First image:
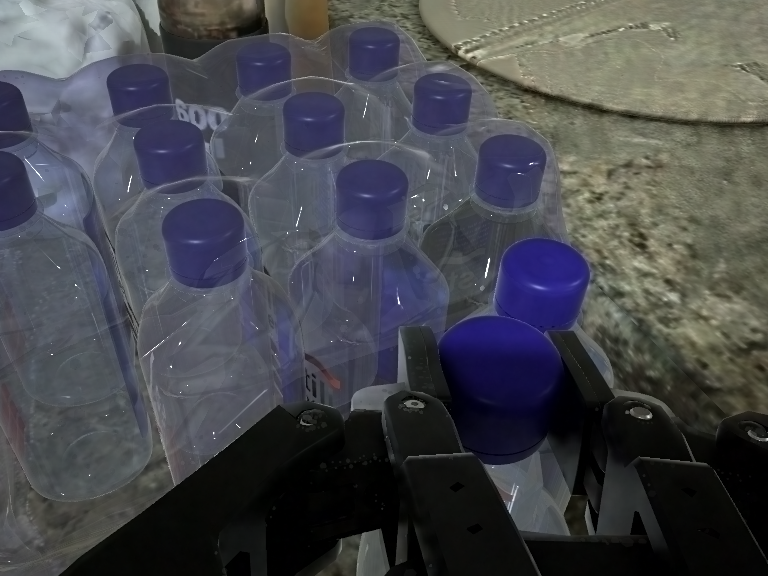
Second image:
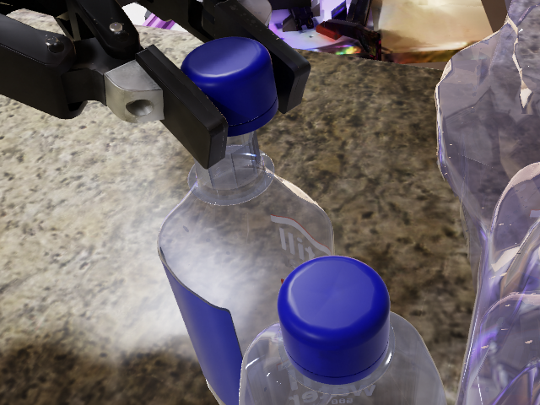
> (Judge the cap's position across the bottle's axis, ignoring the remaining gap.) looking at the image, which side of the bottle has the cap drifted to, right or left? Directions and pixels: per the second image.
right

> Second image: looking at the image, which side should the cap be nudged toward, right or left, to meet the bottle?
left

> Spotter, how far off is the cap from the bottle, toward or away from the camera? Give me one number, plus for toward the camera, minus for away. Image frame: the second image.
+3.8 mm

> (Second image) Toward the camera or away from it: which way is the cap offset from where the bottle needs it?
Toward
